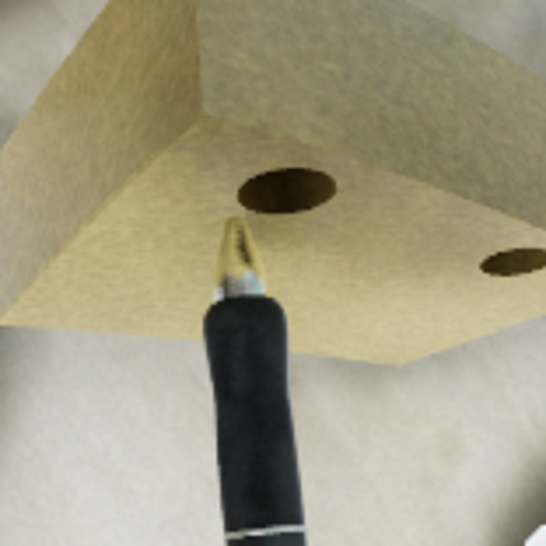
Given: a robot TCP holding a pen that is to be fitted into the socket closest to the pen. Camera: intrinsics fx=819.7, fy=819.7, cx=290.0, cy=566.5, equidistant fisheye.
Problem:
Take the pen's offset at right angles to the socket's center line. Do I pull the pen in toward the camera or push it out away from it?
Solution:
Pull it in toward the camera, 6.7 mm.

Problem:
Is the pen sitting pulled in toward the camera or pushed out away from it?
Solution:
Pushed out away from the camera, 6.7 mm.
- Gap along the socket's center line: 0.2 mm
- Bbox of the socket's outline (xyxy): [236, 168, 336, 214]
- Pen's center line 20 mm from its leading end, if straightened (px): x=247, y=345
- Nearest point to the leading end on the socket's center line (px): x=287, y=193
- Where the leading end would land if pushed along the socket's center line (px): x=235, y=218
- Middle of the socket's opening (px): x=286, y=192
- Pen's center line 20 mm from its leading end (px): x=247, y=346
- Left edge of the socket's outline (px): x=236, y=197
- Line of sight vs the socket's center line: 62 degrees
